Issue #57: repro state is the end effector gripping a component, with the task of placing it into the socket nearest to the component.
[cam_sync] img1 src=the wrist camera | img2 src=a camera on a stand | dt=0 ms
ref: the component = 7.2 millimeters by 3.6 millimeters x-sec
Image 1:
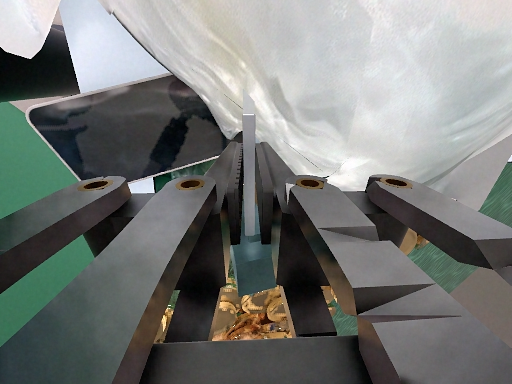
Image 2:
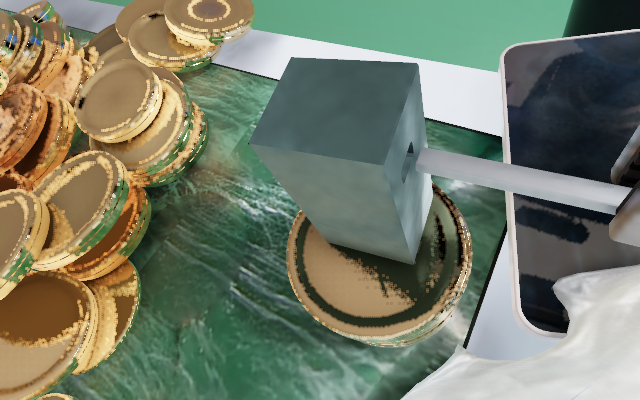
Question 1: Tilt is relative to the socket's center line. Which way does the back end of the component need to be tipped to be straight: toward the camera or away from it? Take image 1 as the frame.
The back end needs to be tipped toward the camera.
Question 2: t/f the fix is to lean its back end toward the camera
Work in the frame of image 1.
true
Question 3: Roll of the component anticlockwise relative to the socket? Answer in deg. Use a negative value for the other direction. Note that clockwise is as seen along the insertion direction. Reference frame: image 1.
-12
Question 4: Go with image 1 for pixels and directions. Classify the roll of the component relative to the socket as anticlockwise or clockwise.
clockwise
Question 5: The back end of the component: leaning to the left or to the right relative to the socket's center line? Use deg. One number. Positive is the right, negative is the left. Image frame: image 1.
0
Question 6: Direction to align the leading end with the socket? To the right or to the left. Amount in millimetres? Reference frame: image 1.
right, 4.1 mm
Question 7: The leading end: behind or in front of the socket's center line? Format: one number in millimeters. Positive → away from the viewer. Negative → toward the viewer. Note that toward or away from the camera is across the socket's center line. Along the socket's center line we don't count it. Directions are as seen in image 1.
2.0
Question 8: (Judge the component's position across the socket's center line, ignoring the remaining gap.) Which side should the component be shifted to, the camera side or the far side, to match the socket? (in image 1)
The camera side, 2.0 mm.
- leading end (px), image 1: (249, 234)
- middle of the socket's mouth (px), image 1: (255, 238)
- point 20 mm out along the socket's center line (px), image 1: (255, 217)
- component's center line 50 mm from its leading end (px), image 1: (249, 171)
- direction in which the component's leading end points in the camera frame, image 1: [-0.01, 0.89, 0.45]
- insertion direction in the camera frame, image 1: [-0.01, 0.85, 0.52]
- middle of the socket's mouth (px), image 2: (407, 162)
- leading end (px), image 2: (418, 158)
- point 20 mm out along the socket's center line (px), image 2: (485, 174)
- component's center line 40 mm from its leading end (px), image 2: (580, 192)
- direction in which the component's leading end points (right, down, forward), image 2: [-0.90, -0.25, 0.37]
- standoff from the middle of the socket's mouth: 1.8 mm
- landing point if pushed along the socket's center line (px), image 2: (412, 157)
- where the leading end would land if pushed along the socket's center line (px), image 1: (249, 236)
